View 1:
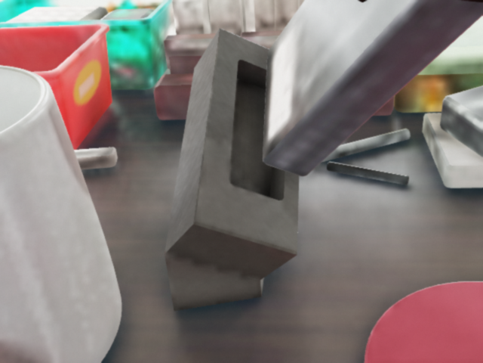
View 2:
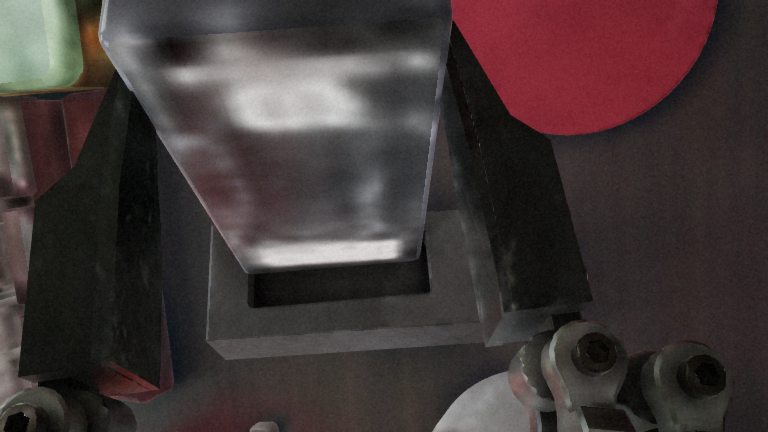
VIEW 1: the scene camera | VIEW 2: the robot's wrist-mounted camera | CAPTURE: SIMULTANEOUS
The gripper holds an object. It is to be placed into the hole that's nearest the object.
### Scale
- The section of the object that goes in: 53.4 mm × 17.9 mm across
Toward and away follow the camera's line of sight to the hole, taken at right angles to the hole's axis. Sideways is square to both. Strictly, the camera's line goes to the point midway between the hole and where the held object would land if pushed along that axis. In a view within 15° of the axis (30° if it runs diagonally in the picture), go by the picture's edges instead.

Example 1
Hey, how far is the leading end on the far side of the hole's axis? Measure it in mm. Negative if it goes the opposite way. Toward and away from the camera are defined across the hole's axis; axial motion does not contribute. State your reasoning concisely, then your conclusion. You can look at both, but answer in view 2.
View 2: leading end at (332, 243), hole at (339, 267)
View 1: leading end at (283, 112), hole at (259, 126)
Let g be the gap along the axis, d the offset away from view 2's camera, and s the offset to the right in view 2
s ≈ -0.7 mm
In view 2 it looks 7.9 mm out along the axis: 0.35 g + 0.94 d = 7.9
In view 1 it looks 9.5 mm out along the axis: 0.7 g + 0.43 d - 0.56 s = 9.5
Solving: g = 10.2 mm, d = 4.6 mm
Answer: +4.6
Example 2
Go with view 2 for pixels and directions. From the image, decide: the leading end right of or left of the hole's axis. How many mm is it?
left, 0.7 mm
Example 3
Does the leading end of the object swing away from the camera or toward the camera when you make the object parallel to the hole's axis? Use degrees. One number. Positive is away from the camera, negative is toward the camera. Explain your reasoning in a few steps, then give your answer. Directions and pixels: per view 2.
Leading end at (332, 243)
50 mm back along its center line: (316, 168)
If it were straight, that would be at (315, 164)
The difference has a component of 4.0 px toward the camera
At about 3.64 px/mm, that's 4.0 / 3.64 = 1.1 mm
Its back end leans asin(1.1 / 50) = 1° that way, so its leading end points away from the camera
Answer: -1
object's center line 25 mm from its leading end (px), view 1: (319, 71)
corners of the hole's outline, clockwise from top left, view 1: (238, 58), (288, 79), (283, 201), (225, 182)
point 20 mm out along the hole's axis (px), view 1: (286, 96)
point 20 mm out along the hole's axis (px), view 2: (334, 244)
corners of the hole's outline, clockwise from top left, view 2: (248, 240), (427, 229), (433, 296), (247, 308)
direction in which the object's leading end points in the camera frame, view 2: [0.00, 0.40, 0.92]
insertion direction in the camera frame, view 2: [0.01, 0.42, 0.91]
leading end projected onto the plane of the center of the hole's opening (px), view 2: (334, 255)
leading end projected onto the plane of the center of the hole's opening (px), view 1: (270, 127)
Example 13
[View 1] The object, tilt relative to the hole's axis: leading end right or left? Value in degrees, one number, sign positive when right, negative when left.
+1
